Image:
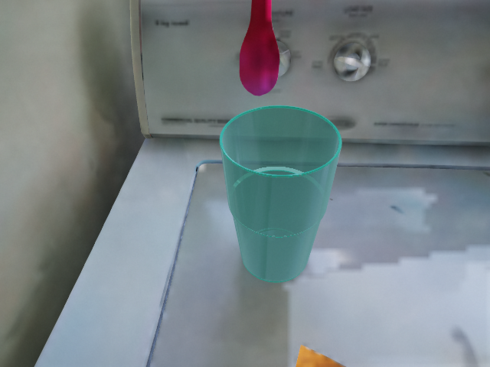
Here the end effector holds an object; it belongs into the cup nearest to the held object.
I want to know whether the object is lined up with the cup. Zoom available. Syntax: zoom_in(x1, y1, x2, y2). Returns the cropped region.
zoom_in(140, 0, 390, 250)
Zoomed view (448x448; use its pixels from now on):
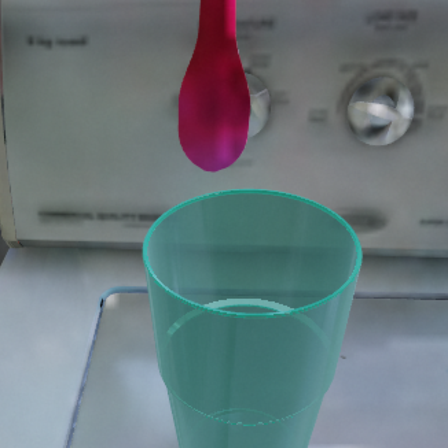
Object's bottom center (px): [209, 171]
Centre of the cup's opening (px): [250, 244]
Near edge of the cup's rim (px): [251, 313]
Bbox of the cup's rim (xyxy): [147, 190, 356, 312]
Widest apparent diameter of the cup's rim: 210 px
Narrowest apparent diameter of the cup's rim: 122 px
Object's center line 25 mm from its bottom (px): [212, 101]
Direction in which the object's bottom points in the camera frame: [-0.02, 0.81, 0.59]
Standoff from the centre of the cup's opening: 32.8 mm
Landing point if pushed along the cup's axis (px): [210, 245]
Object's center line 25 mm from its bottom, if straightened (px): [209, 104]
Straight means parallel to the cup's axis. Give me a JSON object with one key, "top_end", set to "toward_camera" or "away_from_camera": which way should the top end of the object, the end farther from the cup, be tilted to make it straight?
{"top_end": "toward_camera"}
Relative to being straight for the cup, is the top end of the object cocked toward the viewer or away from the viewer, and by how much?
Away from the viewer, 7°
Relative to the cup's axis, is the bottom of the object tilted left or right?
Left
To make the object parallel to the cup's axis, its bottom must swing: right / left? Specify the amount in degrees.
2 degrees right
